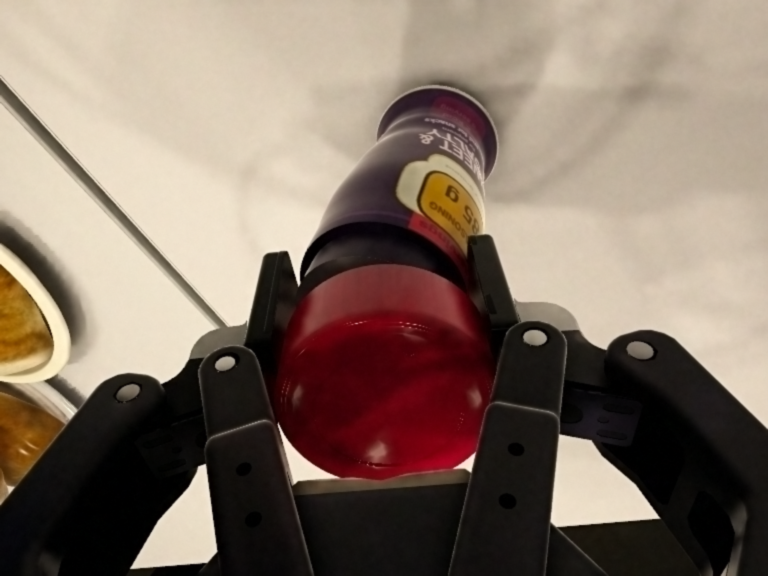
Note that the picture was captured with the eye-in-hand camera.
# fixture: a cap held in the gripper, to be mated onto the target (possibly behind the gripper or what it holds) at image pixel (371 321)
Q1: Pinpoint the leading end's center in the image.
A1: (386, 353)
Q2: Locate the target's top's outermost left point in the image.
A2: (295, 295)
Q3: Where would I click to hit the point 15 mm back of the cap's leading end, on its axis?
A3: (387, 393)
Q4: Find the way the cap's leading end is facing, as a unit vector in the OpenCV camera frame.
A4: [-0.01, -0.50, 0.86]
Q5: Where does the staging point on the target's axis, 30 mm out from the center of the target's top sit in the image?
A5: (337, 411)
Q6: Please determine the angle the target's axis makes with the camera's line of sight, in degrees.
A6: 45
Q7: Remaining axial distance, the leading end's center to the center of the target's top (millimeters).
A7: 10 mm
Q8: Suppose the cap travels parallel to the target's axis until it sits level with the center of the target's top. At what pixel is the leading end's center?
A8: (394, 327)
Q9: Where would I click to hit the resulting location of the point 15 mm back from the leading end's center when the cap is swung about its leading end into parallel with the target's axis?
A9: (371, 399)
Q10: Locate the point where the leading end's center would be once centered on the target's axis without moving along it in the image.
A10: (361, 347)
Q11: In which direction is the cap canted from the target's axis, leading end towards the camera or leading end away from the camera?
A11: Away
